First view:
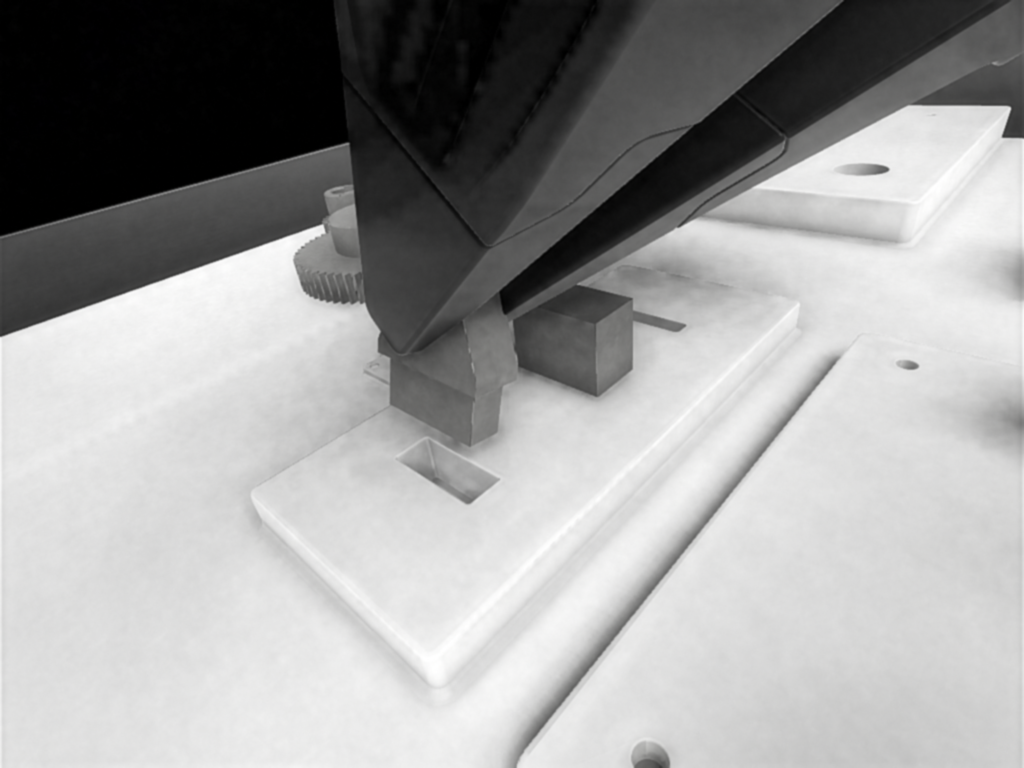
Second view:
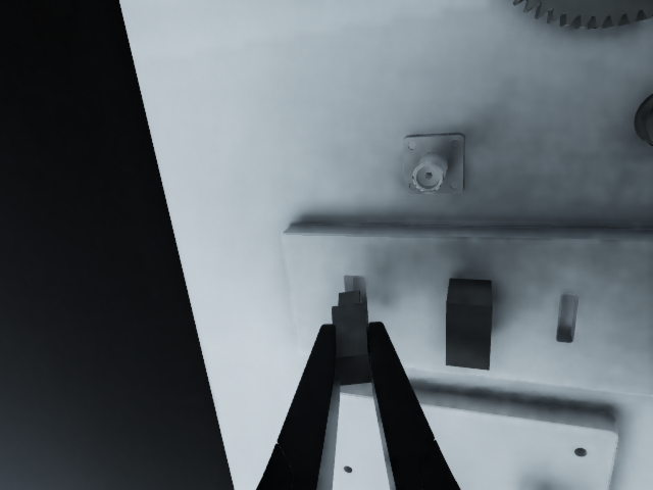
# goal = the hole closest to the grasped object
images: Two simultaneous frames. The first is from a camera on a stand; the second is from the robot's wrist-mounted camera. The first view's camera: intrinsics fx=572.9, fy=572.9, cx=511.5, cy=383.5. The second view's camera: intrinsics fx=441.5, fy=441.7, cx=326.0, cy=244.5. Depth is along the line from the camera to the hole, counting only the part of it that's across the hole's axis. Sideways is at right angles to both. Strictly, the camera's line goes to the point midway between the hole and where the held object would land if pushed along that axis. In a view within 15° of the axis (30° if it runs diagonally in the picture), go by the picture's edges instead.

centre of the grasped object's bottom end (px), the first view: (442, 417)
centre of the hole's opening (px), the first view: (445, 467)
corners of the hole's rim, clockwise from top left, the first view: (394, 457), (426, 435), (501, 478), (468, 504)
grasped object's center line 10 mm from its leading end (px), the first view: (445, 362)
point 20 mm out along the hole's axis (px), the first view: (422, 369)
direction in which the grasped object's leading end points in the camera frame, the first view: [-0.11, 0.90, 0.42]
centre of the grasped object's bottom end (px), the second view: (353, 315)
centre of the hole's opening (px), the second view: (356, 301)
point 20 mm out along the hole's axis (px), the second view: (340, 333)
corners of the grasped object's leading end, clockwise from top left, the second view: (338, 292), (359, 290), (368, 337), (348, 340)
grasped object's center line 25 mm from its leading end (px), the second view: (354, 368)
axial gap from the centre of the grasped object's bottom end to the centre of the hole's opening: 10 mm
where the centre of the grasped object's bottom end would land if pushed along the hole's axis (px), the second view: (361, 301)
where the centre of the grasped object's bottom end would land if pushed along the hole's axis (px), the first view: (451, 462)
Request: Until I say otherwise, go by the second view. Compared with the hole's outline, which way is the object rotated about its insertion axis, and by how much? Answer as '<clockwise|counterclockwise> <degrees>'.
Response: counterclockwise 4.7
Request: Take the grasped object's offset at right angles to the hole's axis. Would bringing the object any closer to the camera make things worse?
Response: Yes
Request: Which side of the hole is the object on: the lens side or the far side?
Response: the lens side
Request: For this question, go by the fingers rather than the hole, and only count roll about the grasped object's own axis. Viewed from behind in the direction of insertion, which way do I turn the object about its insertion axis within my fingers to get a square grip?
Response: Clockwise
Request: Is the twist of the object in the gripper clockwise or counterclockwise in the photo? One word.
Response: counterclockwise
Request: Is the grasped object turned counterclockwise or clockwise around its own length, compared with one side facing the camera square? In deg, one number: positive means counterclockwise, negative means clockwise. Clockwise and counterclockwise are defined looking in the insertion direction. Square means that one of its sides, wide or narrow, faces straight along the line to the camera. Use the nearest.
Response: 9.1
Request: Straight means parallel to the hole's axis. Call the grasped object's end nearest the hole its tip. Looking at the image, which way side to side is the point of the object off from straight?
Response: Left
